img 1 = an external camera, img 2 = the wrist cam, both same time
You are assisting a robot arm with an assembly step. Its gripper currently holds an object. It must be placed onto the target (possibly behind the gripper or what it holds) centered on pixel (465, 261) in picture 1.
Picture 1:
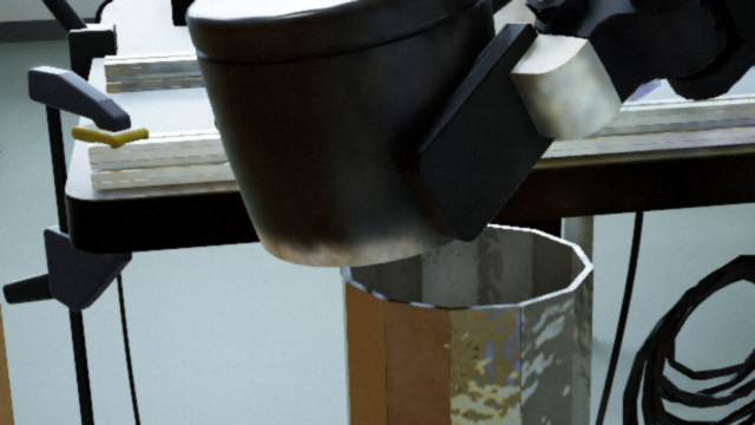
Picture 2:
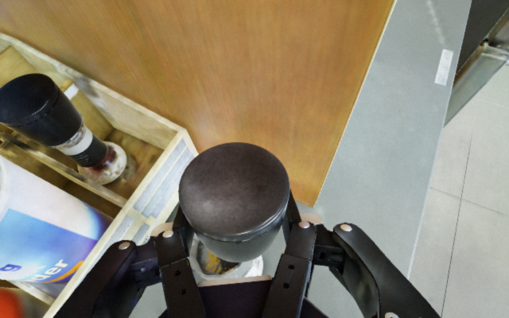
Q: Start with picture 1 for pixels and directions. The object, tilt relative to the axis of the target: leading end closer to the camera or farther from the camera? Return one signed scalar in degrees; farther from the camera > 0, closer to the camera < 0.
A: 4
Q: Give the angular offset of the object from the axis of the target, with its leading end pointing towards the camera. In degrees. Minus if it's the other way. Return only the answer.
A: -4
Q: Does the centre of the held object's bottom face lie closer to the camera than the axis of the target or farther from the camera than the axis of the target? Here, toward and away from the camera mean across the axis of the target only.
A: Farther
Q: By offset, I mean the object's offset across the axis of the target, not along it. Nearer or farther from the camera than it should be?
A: farther
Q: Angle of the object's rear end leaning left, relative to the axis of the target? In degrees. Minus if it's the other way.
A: 10
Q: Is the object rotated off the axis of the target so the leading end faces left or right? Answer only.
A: Right
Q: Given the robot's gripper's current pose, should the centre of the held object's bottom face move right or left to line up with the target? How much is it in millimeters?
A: Right, 16.7 mm
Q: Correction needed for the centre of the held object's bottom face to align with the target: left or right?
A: Right
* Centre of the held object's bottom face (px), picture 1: (382, 215)
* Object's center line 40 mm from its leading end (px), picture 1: (343, 27)
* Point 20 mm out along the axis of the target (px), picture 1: (465, 165)
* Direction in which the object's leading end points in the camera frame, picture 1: [0.19, 0.91, 0.37]
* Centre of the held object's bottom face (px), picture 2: (239, 224)
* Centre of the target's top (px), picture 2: (214, 238)
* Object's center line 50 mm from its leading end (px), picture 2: (233, 182)
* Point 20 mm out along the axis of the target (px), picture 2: (207, 231)
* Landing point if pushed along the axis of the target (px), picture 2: (240, 226)
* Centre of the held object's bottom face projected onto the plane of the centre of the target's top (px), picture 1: (383, 246)
